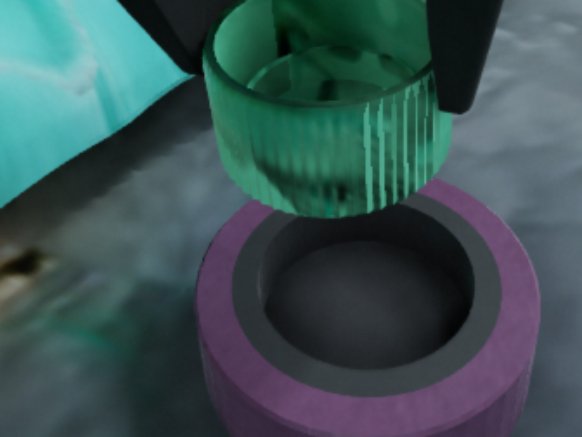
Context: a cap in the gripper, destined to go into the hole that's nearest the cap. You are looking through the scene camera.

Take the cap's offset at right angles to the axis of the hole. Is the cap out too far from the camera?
No

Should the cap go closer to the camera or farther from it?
Farther

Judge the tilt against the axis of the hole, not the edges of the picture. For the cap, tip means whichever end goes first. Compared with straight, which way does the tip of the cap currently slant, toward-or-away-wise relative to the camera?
Away from the camera

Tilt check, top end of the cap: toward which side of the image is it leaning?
Left

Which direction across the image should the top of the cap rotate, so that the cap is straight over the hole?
Right
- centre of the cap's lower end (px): (334, 136)
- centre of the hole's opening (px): (365, 272)
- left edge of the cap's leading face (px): (221, 140)
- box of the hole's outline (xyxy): [258, 198, 474, 369]
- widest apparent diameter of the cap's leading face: 232 px
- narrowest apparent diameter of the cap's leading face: 153 px
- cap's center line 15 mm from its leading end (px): (328, 44)
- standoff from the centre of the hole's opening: 27.8 mm
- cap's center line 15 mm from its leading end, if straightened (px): (332, 40)
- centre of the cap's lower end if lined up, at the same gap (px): (365, 128)
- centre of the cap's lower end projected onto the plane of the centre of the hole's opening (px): (338, 280)
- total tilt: 4°
